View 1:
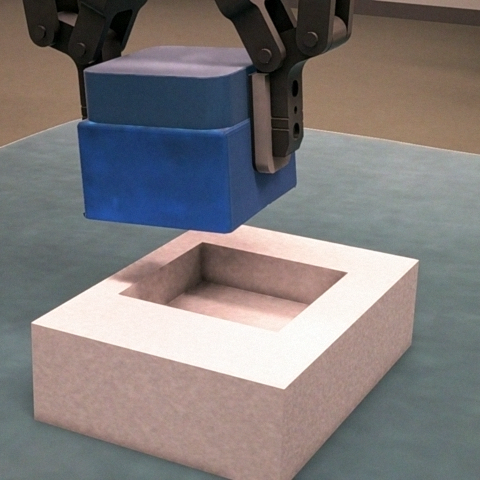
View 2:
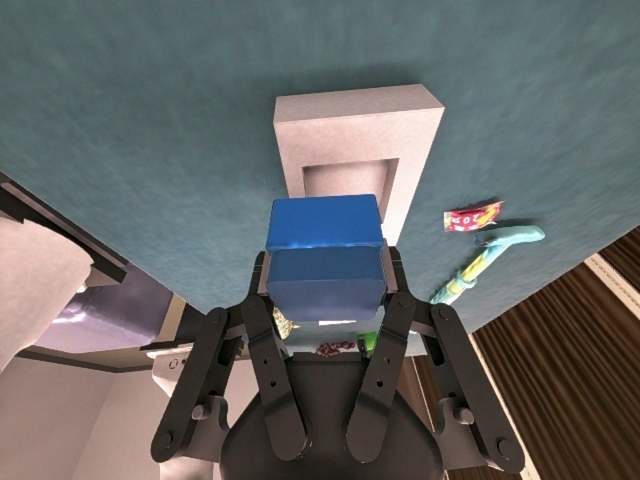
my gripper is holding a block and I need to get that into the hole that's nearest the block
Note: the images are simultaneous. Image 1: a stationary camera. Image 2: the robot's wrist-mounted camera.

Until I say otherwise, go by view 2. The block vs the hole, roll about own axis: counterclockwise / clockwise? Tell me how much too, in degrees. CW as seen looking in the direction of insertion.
1° counterclockwise
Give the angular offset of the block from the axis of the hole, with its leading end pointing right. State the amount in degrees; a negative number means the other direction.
5
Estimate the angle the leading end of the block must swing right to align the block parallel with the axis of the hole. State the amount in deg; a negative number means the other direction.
-5
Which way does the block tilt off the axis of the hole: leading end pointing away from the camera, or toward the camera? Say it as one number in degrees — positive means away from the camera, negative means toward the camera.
0
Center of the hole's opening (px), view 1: (236, 283)
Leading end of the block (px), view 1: (193, 202)
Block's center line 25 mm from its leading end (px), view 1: (189, 141)
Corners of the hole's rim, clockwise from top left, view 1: (117, 294), (202, 241), (348, 272), (277, 332)
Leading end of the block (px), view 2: (326, 229)
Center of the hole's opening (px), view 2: (348, 199)
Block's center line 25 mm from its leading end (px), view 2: (326, 258)
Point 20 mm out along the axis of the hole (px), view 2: (352, 217)
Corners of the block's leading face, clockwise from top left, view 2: (273, 199), (375, 193), (366, 251), (291, 254)
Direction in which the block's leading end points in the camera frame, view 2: [0.01, -0.80, 0.61]
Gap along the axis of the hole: 30 mm
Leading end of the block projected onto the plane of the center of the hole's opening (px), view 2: (323, 201)
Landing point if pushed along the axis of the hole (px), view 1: (192, 272)
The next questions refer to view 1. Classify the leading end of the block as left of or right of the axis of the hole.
Left
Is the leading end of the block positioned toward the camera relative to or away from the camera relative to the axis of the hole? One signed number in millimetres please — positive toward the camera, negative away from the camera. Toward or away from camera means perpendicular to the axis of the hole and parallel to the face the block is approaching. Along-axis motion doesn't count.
-10
